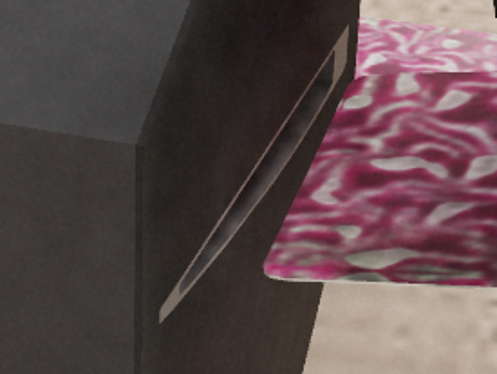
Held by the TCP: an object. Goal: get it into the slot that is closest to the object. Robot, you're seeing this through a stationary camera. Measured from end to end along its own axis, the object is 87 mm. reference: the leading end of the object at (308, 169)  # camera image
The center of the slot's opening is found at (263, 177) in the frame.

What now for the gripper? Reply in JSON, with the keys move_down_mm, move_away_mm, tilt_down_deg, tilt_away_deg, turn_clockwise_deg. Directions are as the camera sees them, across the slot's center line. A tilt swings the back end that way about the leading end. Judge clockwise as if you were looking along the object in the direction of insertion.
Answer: {"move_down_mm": 2.0, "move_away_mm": 1.2, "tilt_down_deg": 8, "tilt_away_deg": -1, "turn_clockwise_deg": 0}
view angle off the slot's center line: 75°
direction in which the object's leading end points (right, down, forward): [-0.92, -0.07, 0.38]
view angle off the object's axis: 78°
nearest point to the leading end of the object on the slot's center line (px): (307, 185)
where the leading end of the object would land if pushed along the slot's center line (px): (263, 162)
